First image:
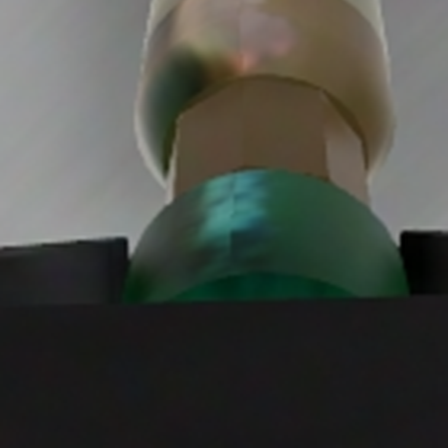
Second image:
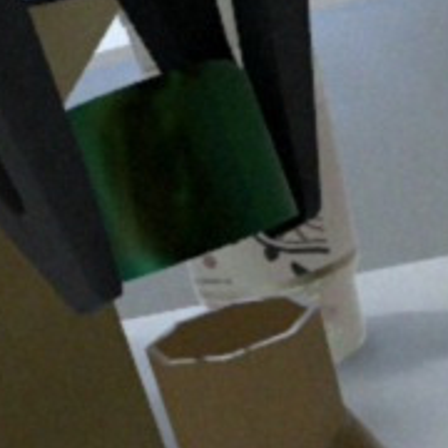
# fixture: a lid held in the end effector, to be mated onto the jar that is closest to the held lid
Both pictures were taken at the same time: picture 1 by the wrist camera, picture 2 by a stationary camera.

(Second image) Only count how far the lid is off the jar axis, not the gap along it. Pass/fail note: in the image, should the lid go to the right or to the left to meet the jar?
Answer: To the right
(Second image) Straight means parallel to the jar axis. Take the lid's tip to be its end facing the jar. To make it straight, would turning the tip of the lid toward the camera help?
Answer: No
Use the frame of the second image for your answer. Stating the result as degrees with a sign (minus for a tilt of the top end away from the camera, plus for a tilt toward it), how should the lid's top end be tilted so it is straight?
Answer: +9°
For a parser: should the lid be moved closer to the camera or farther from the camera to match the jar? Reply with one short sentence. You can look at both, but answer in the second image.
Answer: It should be moved closer to the camera.
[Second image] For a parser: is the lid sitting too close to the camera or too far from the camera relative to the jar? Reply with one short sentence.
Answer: It is too far from the camera.
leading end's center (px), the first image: (267, 294)
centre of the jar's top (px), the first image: (266, 251)
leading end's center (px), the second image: (196, 250)
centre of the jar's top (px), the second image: (230, 326)
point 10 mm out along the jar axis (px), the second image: (211, 262)
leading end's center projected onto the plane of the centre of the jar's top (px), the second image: (218, 323)
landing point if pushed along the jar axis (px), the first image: (265, 228)
